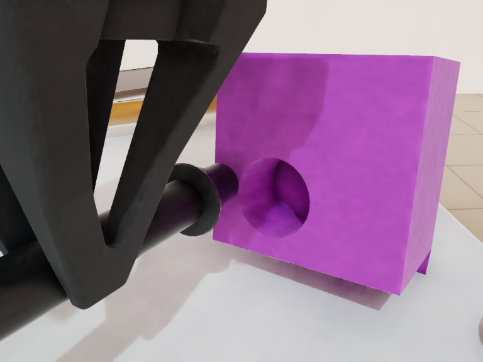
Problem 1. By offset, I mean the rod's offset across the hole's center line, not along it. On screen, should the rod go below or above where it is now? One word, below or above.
below
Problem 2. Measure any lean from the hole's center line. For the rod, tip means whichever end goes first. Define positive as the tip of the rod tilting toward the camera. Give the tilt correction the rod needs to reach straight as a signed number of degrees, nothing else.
3
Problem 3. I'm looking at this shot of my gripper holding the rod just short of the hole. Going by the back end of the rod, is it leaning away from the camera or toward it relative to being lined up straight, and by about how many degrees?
Toward the camera, 3°
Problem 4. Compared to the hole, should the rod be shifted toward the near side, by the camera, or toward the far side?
Toward the near side, 11.0 mm.
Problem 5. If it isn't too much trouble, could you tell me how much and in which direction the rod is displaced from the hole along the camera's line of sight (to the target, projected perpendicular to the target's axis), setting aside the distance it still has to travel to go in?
11.0 mm away from the camera
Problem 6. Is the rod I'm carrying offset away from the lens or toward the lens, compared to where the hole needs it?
It's offset away from the lens.
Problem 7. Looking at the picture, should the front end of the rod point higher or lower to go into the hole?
lower
